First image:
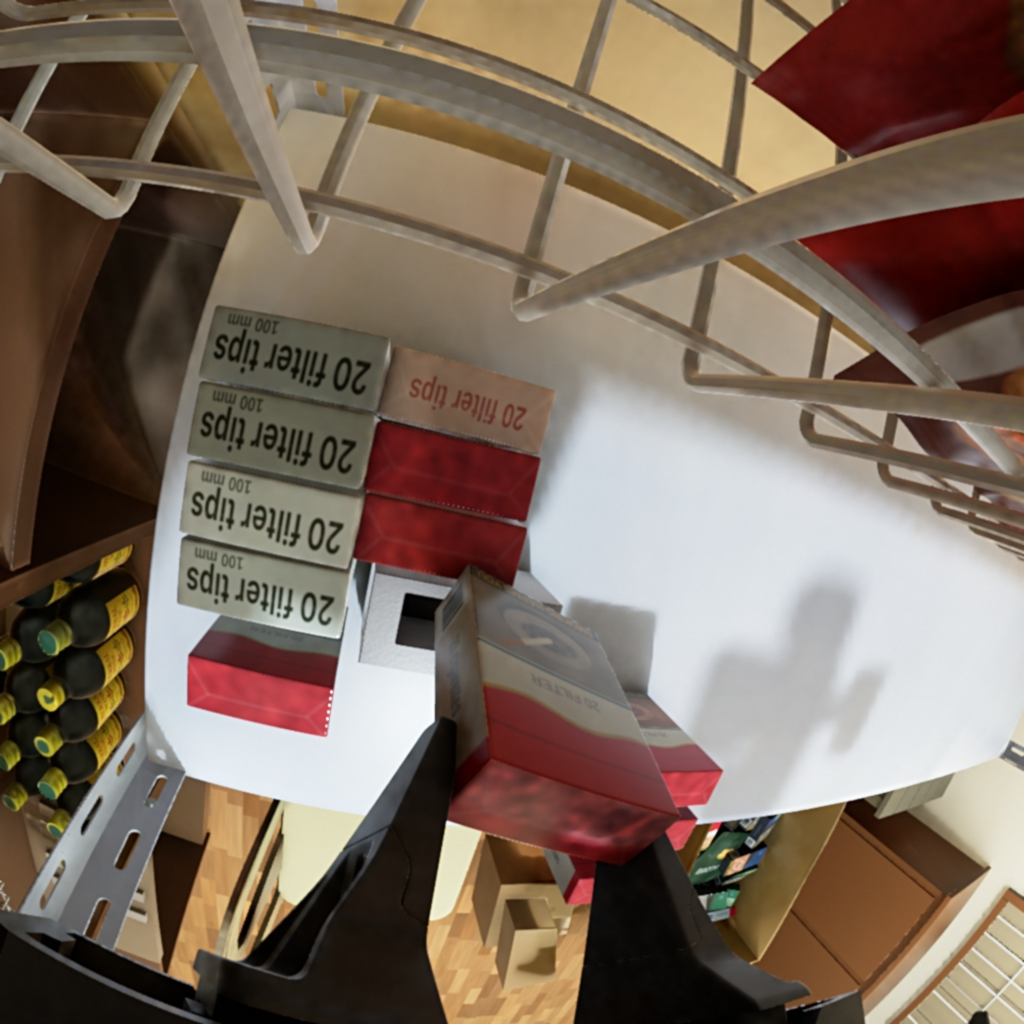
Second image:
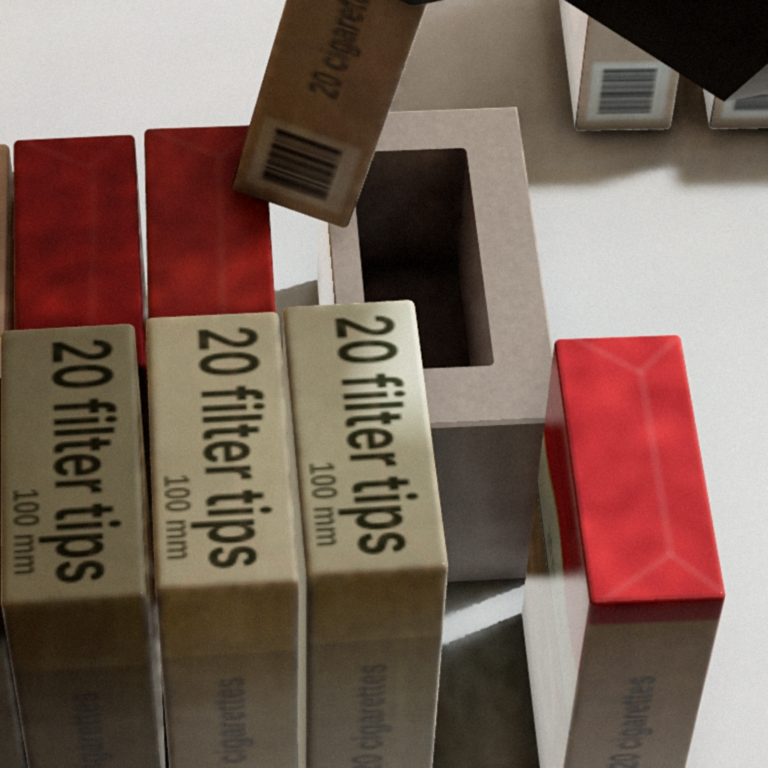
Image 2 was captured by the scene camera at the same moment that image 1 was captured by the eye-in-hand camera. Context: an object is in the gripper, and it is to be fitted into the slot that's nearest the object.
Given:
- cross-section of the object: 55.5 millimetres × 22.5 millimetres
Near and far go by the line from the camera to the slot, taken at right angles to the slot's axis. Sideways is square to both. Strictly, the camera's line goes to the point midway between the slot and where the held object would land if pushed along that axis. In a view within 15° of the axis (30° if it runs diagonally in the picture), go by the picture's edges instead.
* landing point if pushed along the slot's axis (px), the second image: x=325, y=221
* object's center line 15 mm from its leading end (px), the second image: x=343, y=52
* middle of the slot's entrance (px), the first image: x=465, y=630
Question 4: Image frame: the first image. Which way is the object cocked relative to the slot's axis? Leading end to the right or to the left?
right
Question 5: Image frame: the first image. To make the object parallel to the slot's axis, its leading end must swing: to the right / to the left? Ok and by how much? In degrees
10.1° left
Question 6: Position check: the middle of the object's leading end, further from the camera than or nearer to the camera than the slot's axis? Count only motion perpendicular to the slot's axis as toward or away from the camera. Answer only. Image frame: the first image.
nearer
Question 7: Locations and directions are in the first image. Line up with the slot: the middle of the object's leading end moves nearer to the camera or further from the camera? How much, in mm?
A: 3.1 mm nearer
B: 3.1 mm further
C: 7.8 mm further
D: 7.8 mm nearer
C
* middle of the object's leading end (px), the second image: x=326, y=105
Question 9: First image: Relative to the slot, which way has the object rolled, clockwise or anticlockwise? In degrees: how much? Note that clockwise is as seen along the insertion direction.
18.3° clockwise
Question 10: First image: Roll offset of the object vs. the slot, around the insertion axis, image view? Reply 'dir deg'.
cw 18.3
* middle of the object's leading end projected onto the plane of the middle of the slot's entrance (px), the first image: x=498, y=594
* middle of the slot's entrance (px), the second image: x=420, y=255
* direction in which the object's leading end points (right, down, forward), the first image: [-0.12, -0.34, 0.93]
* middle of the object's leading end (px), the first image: x=517, y=623
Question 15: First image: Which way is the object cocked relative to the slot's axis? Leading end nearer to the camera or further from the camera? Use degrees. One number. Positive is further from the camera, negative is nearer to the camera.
-6.6
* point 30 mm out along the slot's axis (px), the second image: x=425, y=151
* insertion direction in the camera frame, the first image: [-0.23, -0.16, 0.96]
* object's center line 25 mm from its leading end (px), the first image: x=527, y=664
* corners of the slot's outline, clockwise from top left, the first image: x=405, y=591, x=535, y=614, x=522, y=663, x=394, y=644
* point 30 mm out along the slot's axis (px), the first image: x=478, y=660
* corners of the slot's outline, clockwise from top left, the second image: x=350, y=152, x=466, y=147, x=494, y=365, x=370, y=371
